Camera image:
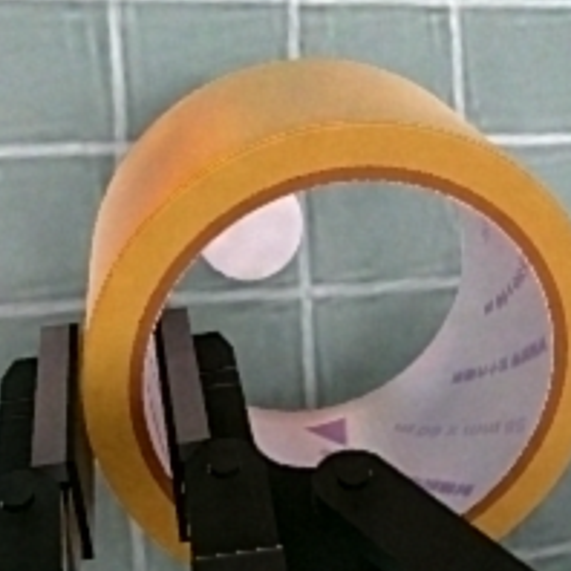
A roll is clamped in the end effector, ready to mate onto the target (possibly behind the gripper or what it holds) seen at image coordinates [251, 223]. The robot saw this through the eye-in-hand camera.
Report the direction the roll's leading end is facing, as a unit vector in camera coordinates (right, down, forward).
[-0.16, -0.31, 0.94]

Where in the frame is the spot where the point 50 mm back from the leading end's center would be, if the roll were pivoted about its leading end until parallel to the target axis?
(388, 275)

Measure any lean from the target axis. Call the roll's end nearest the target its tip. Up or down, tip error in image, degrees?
Up 20°

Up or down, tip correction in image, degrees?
Down 20°

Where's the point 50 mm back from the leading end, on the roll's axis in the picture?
(349, 369)

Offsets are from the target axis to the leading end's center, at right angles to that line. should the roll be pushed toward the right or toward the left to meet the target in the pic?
toward the left

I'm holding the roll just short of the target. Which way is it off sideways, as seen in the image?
Right.

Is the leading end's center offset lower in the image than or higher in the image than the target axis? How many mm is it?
lower, 9.3 mm

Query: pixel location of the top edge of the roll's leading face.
(318, 56)

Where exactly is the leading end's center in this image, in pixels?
(305, 265)

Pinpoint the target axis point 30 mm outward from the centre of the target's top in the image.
(284, 223)

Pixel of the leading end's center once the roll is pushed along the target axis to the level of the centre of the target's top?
(266, 260)

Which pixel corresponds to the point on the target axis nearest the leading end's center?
(288, 223)
